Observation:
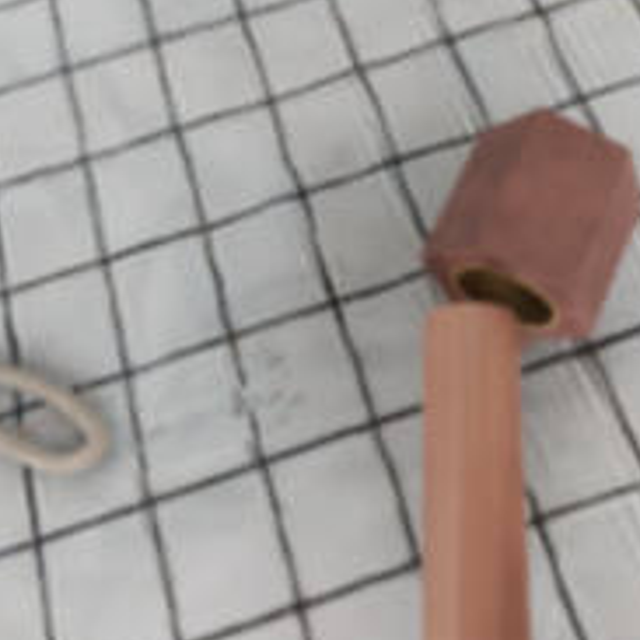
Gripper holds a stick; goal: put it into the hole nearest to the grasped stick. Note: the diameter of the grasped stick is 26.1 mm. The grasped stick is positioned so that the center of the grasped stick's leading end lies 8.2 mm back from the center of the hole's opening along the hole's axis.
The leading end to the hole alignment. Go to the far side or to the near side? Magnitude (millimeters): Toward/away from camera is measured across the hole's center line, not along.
Hard to tell from this view: somewhere between 11 mm to the near side and 0 mm. I'd look again from closer, or from another side.
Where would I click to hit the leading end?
[469, 318]
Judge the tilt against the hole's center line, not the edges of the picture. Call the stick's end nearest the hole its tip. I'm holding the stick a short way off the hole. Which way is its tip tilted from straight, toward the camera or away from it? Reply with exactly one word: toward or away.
away
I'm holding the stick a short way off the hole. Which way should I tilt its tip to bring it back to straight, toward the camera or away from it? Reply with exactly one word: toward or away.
toward
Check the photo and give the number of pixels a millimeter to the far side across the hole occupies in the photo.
1.4
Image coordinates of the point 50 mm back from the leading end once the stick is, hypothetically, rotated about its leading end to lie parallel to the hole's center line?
[391, 486]
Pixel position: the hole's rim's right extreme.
[551, 320]
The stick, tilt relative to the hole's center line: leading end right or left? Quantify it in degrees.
Left, 24 degrees
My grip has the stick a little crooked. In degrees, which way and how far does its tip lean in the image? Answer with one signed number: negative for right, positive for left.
24°
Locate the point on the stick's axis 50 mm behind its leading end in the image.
[473, 503]
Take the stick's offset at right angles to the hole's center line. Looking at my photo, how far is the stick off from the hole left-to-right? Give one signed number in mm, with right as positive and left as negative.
-6 mm
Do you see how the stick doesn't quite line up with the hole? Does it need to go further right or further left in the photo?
It needs to go further right.
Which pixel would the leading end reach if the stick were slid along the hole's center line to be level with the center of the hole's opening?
[481, 293]
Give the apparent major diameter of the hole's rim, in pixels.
105 px
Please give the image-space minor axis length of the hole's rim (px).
40 px
